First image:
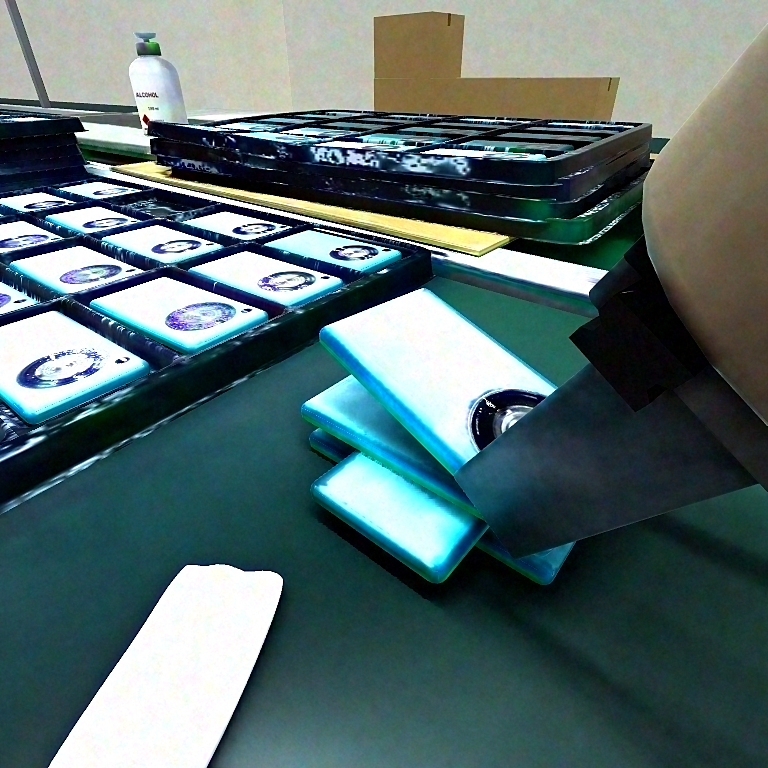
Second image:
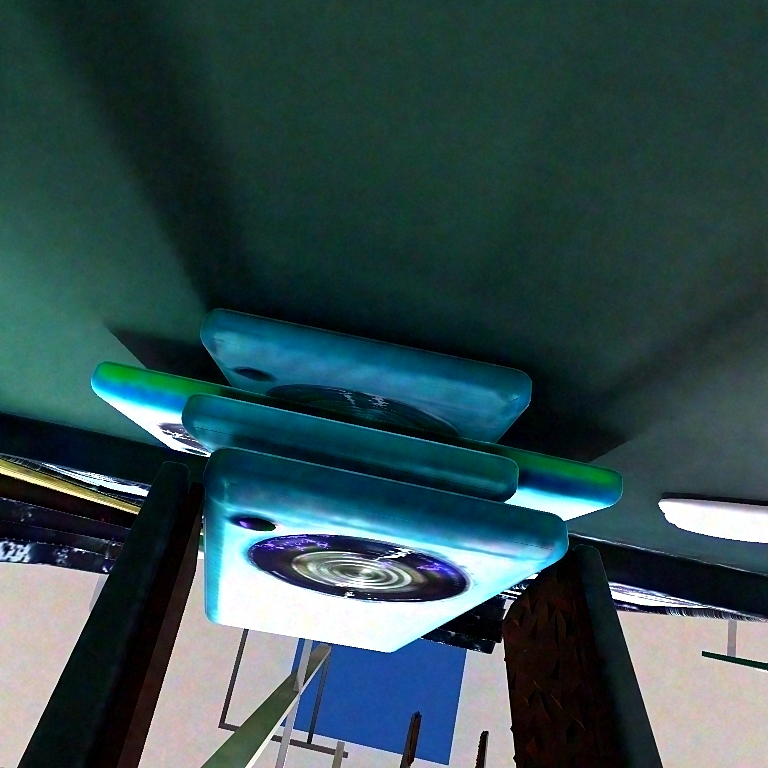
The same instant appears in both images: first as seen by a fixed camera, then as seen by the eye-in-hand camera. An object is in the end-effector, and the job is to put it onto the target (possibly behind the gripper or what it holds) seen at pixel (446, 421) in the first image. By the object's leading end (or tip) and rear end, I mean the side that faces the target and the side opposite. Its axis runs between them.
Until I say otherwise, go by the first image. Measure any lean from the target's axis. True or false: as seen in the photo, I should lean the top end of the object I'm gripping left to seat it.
True
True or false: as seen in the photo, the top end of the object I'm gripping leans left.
False
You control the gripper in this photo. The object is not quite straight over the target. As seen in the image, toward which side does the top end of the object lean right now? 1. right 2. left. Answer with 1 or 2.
1
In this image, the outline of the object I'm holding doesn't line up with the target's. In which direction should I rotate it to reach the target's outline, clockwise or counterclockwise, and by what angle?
Counterclockwise, 10°.
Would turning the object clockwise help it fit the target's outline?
No.
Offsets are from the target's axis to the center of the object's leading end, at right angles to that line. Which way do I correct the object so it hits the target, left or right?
left
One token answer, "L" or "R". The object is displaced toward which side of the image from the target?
R
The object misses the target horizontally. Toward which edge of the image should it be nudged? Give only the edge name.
left
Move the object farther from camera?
Yes
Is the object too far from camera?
No
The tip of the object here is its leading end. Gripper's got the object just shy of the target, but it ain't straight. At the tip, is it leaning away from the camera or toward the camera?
Away
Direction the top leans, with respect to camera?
Toward the camera.
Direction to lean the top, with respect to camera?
Away from the camera.
